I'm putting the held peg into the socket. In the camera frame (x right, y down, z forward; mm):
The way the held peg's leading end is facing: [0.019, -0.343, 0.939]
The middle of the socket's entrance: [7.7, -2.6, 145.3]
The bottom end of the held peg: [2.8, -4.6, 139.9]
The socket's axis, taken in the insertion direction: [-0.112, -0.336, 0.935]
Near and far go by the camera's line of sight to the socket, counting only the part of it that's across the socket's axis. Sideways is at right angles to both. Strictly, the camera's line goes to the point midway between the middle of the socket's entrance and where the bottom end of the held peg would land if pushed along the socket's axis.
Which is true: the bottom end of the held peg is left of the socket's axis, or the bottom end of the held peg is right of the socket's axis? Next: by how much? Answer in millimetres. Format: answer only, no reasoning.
3.3 mm left

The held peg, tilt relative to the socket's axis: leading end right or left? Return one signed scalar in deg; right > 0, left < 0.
7.0

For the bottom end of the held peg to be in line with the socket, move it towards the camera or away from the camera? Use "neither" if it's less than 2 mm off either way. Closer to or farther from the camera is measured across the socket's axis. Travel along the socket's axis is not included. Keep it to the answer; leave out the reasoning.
away
